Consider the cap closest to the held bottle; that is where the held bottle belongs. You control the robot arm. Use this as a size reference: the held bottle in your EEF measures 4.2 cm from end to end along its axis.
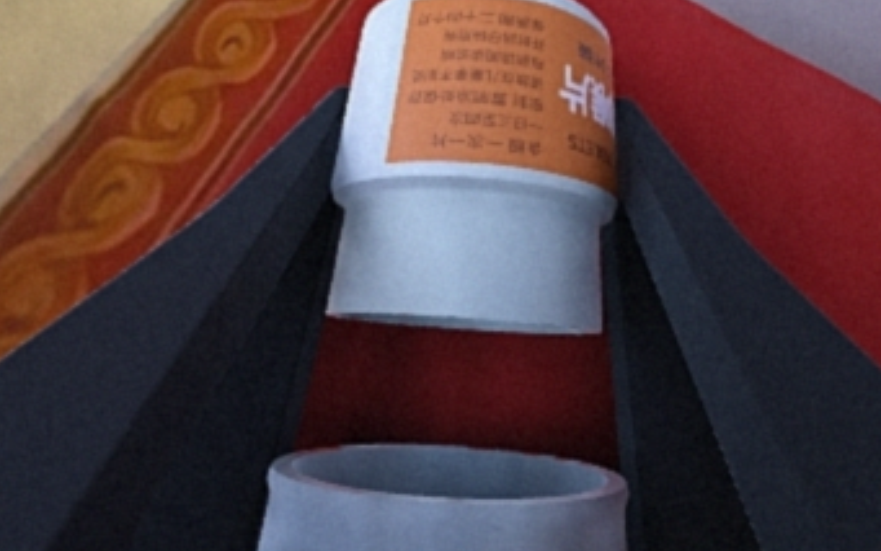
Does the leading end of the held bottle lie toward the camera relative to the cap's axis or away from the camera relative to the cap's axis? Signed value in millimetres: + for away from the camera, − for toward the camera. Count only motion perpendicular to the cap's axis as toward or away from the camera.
-2
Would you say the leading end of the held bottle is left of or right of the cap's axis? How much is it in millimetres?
0 mm
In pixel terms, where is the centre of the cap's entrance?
(451, 467)
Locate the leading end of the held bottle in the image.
(464, 324)
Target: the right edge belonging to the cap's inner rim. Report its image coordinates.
(606, 475)
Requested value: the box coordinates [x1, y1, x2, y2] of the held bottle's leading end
[326, 312, 601, 333]
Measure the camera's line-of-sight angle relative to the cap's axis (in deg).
83 deg
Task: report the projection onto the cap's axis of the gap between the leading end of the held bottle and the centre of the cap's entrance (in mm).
15 mm
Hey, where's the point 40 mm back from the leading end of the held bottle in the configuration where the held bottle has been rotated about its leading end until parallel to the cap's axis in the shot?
(485, 46)
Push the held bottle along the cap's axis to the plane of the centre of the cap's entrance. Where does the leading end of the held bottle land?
(453, 470)
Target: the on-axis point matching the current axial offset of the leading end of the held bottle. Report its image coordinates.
(462, 324)
